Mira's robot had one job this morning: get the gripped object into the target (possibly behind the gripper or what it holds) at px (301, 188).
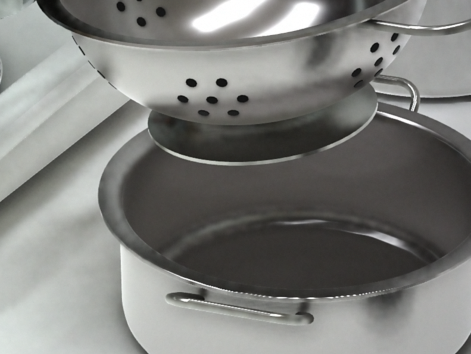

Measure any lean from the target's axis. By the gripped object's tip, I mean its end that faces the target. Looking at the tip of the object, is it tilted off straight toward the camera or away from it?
Toward
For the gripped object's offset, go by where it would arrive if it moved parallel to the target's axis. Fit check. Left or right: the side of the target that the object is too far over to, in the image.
Left
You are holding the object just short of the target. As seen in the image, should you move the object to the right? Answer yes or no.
Yes
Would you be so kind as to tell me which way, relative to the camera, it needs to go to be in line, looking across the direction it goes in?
Toward the camera
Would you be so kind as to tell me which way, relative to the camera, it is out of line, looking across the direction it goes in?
Away from the camera
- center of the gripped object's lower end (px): [262, 113]
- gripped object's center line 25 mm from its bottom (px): [251, 19]
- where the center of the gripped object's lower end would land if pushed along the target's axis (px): [262, 179]
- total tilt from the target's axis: 7 deg
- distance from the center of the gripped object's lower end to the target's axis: 11 mm
